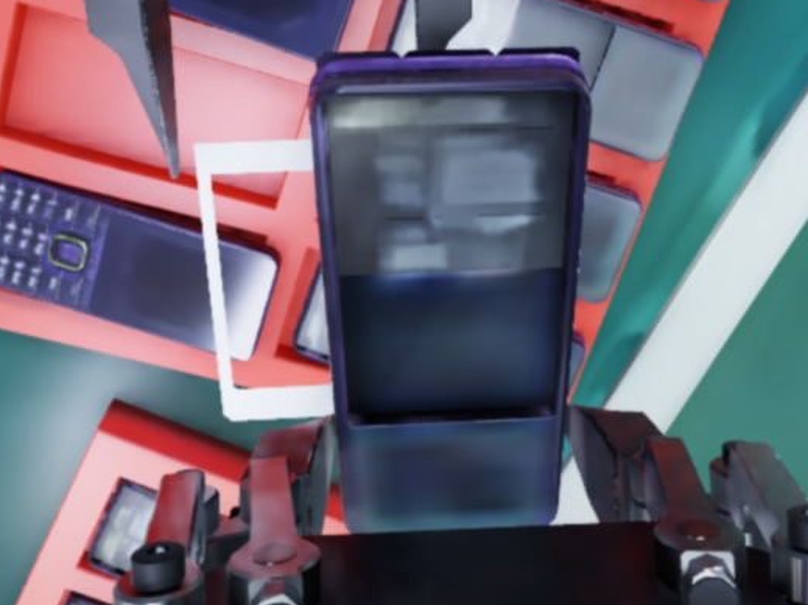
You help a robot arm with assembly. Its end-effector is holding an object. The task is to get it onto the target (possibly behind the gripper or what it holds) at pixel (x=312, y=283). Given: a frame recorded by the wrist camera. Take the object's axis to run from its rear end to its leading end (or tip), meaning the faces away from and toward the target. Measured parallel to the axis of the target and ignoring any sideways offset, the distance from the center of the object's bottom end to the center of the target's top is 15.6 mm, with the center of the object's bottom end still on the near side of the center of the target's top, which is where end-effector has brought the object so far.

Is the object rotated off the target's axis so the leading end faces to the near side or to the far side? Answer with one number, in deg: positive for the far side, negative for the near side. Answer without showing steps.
-13
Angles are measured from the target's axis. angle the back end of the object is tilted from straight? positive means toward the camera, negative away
-13°
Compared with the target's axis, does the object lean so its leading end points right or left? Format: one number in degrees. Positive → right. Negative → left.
-2
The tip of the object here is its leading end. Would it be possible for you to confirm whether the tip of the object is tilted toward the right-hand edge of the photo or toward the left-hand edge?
It is tilted toward the left-hand edge.
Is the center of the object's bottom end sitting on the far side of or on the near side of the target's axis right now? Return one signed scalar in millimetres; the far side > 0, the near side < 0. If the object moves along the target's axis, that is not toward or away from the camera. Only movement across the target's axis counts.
-4.5
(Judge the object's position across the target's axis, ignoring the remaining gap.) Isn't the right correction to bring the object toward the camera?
No
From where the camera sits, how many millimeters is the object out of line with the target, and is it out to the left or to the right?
31.8 mm, to the right
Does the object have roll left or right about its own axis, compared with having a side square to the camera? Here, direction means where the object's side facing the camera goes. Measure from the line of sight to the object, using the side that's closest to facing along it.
right
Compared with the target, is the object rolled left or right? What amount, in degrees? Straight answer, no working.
1 deg right
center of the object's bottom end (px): (448, 305)
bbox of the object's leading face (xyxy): [308, 44, 586, 502]
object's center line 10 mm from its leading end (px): (451, 336)
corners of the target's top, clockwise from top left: (191, 143), (408, 134), (421, 411), (223, 421)
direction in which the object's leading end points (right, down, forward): [-0.06, -0.48, 0.87]
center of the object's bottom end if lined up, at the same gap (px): (305, 315)
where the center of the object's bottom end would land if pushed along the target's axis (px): (446, 275)
